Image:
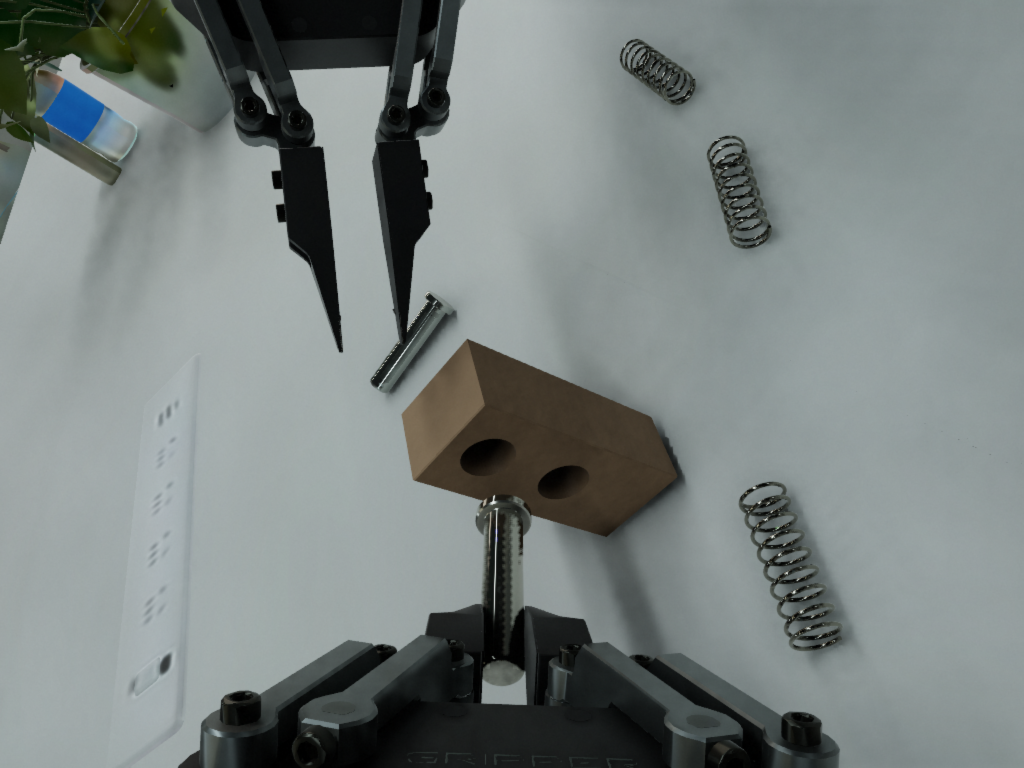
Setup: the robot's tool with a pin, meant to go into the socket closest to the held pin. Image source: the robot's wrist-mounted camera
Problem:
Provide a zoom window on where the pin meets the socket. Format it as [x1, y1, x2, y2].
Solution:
[260, 360, 620, 720]
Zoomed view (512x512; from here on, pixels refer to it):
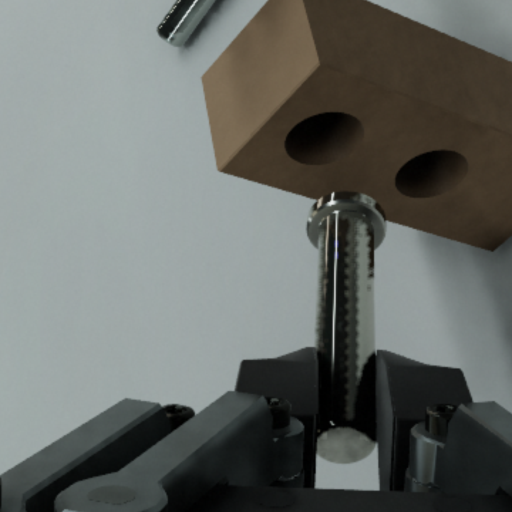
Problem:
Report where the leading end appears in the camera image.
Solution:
(346, 219)
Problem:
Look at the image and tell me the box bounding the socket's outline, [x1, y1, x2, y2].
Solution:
[284, 112, 364, 165]
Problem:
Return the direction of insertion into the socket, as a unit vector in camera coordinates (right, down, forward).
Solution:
[-0.21, -0.70, 0.68]
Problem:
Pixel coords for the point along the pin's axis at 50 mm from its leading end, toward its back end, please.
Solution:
(343, 407)
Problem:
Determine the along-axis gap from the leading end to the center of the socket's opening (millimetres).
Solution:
18.7 mm
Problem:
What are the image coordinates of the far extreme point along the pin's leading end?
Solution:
(352, 248)
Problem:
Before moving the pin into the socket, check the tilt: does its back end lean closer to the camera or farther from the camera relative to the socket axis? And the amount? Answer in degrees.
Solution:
closer, 15°
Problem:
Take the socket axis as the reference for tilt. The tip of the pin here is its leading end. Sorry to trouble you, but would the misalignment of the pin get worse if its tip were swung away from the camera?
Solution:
Yes
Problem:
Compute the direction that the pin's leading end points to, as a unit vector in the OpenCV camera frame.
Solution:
[0.00, -0.55, 0.84]
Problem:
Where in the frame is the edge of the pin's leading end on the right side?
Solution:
(385, 214)
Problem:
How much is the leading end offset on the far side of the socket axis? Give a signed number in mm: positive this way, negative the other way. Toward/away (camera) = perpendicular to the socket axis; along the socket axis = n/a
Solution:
+5.2
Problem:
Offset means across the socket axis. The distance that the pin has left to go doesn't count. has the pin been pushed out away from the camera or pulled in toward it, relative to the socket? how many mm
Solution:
pushed out away from the camera, 5.2 mm
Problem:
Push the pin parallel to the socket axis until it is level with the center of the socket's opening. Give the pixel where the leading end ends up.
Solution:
(329, 152)
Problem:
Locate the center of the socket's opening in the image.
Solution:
(324, 139)
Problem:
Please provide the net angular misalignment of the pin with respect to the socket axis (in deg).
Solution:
18°
